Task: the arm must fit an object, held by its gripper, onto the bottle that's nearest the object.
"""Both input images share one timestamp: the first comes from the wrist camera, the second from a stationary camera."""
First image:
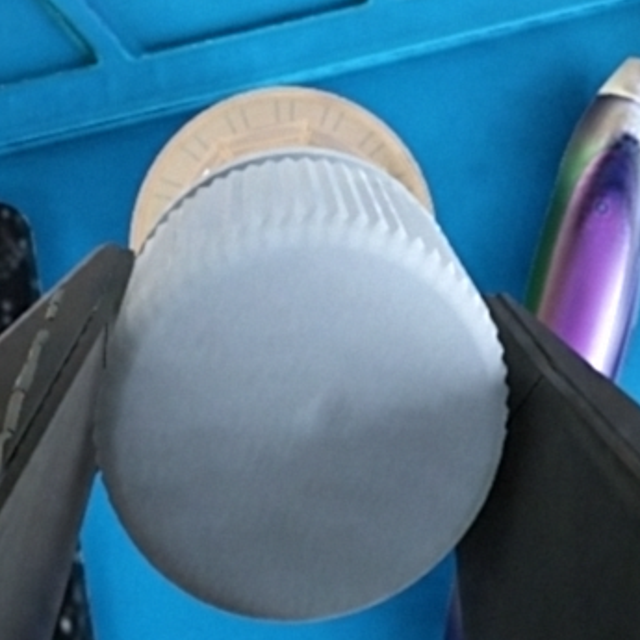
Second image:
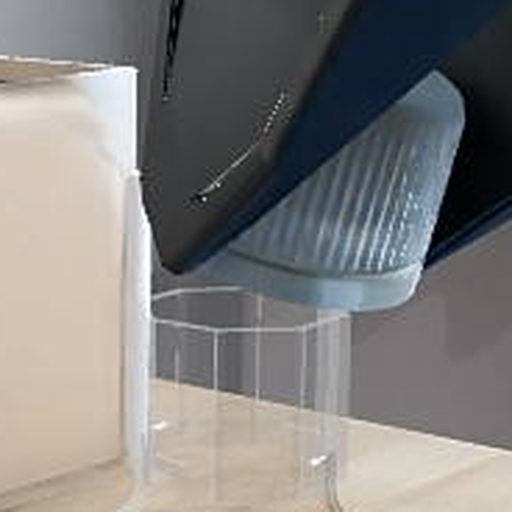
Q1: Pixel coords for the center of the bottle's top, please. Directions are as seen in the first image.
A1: [285, 242]
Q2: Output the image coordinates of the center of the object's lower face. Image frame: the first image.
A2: [293, 308]
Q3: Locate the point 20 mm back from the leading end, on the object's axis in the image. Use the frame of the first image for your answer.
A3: [305, 406]
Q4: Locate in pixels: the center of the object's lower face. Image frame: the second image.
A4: [281, 251]
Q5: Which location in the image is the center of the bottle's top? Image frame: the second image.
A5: [238, 308]
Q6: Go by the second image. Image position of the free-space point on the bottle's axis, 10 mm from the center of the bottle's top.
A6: [239, 227]
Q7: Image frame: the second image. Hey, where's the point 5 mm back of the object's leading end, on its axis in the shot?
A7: [292, 212]
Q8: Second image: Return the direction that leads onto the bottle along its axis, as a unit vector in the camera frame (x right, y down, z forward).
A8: [0.01, 0.98, 0.18]
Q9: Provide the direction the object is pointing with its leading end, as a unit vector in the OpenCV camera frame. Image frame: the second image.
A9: [-0.18, 0.91, 0.38]
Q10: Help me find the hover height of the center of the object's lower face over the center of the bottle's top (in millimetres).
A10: 8 mm
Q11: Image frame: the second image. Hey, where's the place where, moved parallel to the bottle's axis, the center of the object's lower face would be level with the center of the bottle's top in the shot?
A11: [280, 315]
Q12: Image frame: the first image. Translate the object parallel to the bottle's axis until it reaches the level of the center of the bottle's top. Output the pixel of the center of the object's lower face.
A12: [293, 302]
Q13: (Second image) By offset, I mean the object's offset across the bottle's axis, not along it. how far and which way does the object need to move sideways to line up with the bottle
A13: 5 mm left
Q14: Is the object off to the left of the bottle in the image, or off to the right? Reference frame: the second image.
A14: It's off to the right.
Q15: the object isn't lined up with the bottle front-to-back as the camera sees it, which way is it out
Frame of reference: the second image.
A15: forward, toward the camera
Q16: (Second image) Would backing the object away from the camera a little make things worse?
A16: No
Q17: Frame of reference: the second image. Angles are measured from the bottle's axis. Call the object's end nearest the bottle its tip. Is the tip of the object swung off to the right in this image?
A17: No.
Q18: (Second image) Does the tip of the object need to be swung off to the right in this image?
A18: Yes.
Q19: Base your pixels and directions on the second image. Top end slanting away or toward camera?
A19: toward
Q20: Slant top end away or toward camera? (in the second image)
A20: away
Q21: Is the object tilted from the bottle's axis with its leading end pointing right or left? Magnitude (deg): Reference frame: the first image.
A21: left, 2°
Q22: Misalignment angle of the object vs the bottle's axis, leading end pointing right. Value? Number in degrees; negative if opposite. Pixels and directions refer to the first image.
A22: -2
